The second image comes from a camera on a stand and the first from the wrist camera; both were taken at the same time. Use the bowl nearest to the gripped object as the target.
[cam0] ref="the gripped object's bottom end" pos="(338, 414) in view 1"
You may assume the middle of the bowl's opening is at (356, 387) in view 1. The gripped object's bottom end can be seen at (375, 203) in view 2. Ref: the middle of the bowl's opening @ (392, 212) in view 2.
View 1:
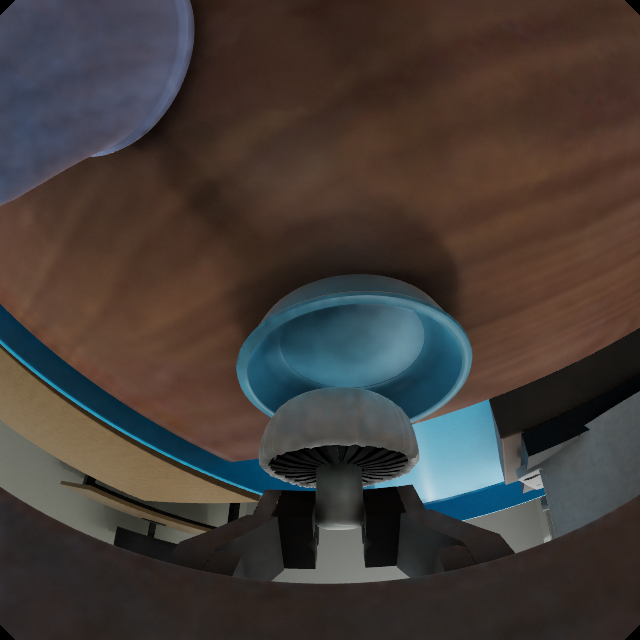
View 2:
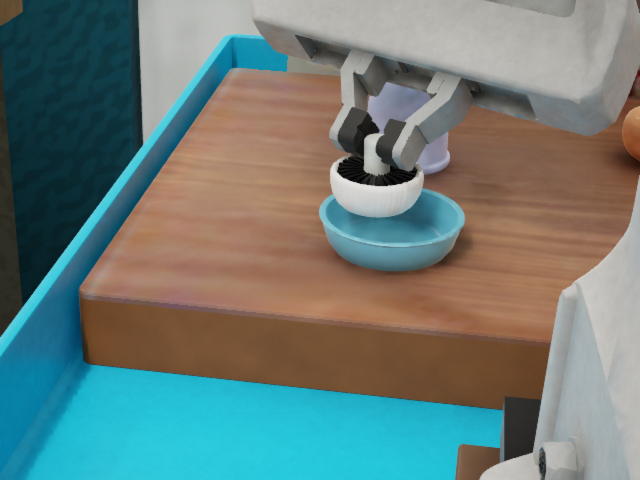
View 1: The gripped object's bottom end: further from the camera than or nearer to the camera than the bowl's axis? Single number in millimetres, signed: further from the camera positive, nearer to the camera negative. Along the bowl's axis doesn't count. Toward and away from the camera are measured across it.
6.8
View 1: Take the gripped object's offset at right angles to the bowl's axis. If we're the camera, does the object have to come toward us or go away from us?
toward us
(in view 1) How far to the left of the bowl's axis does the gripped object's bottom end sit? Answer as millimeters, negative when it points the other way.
5.9
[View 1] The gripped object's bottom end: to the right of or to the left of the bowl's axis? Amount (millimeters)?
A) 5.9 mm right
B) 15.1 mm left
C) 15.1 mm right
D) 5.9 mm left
D
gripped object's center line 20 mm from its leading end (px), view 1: (339, 474)
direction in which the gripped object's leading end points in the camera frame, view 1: [0.01, -0.70, 0.71]
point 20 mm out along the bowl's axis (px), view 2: (394, 175)
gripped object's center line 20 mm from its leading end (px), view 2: (376, 166)
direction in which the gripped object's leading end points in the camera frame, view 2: [-0.02, 0.90, 0.44]
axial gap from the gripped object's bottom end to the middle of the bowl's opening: 5.5 mm
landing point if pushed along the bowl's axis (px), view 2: (374, 213)
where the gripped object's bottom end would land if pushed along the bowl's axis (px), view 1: (337, 399)
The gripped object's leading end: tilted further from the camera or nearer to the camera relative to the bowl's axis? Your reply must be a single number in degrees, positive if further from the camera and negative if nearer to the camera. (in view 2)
0.3
